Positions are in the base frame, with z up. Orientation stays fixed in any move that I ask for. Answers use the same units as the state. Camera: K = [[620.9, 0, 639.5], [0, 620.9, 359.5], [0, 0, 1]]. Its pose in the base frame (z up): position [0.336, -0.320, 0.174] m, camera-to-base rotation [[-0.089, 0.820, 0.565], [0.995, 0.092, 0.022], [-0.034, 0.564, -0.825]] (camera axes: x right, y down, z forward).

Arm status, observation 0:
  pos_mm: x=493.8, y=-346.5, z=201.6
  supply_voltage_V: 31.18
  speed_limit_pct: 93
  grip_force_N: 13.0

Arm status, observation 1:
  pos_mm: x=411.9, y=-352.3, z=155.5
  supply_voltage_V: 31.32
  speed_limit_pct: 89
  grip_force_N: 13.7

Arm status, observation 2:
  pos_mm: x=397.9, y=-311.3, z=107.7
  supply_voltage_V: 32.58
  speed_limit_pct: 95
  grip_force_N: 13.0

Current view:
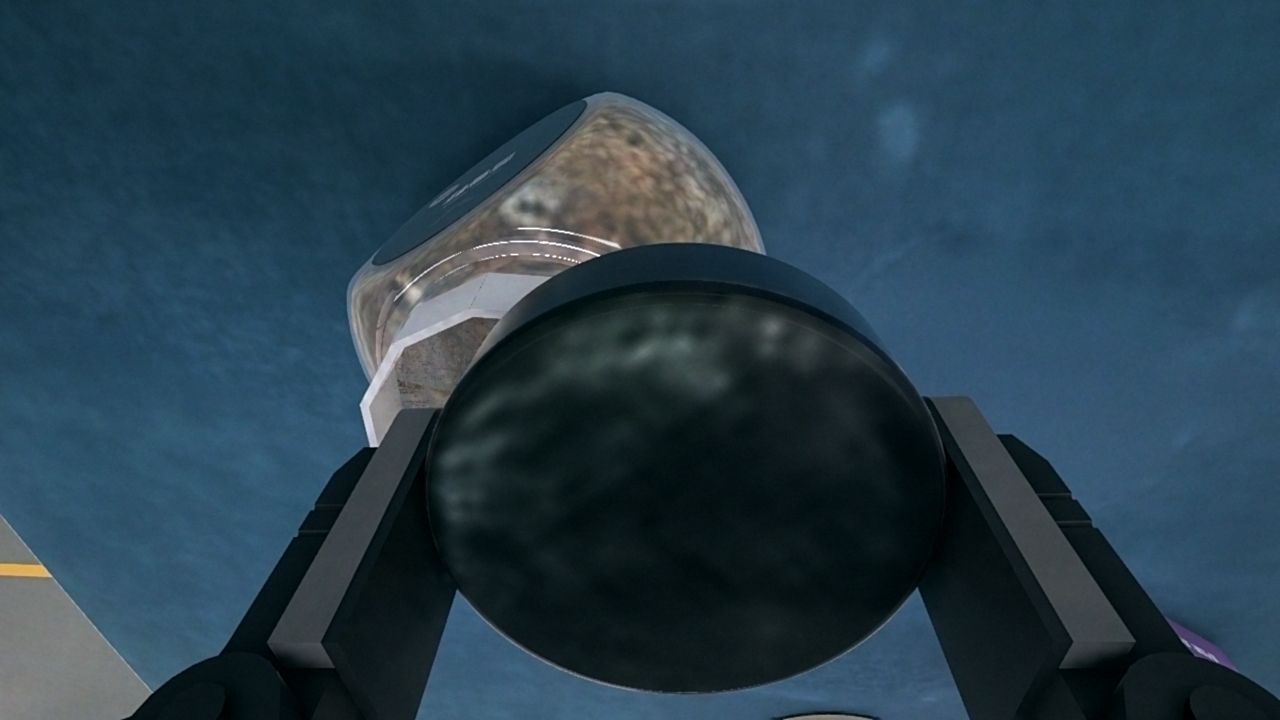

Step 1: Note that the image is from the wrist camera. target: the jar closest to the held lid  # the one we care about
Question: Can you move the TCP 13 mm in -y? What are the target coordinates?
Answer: x=397.9, y=-324.3, z=107.7
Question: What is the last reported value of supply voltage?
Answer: 32.58 V
